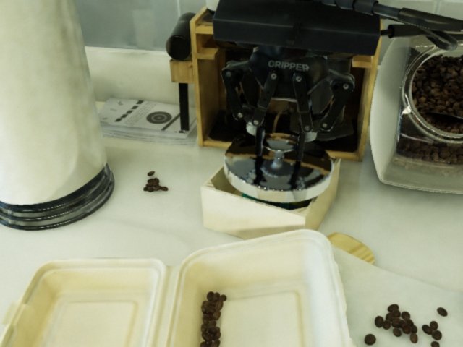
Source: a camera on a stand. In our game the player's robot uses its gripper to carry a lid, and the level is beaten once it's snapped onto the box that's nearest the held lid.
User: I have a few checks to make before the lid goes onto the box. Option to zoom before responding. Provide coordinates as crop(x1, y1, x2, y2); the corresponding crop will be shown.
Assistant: crop(100, 70, 360, 330)
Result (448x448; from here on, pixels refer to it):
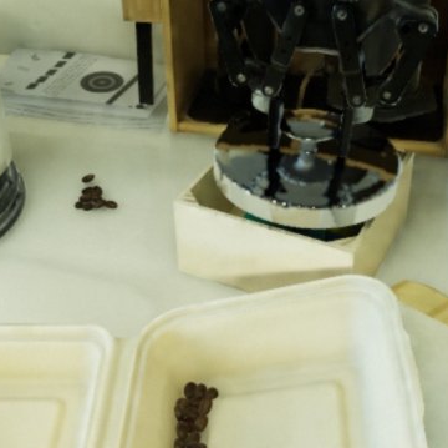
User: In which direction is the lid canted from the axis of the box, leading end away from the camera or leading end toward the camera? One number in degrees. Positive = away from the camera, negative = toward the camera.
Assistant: -1
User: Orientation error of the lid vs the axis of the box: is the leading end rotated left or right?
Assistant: Left
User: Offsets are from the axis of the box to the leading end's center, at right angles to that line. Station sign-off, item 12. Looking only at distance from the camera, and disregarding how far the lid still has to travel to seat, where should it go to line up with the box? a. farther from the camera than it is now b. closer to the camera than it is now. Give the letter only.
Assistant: a
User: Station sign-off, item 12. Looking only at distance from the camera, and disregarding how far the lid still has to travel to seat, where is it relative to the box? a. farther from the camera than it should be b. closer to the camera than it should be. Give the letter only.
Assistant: b
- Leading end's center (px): (305, 173)
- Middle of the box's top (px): (298, 175)
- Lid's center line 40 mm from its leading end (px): (310, 122)
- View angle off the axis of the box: 56°
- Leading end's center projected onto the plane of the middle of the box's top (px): (304, 185)
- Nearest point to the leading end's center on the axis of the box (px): (299, 163)
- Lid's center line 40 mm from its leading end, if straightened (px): (307, 123)
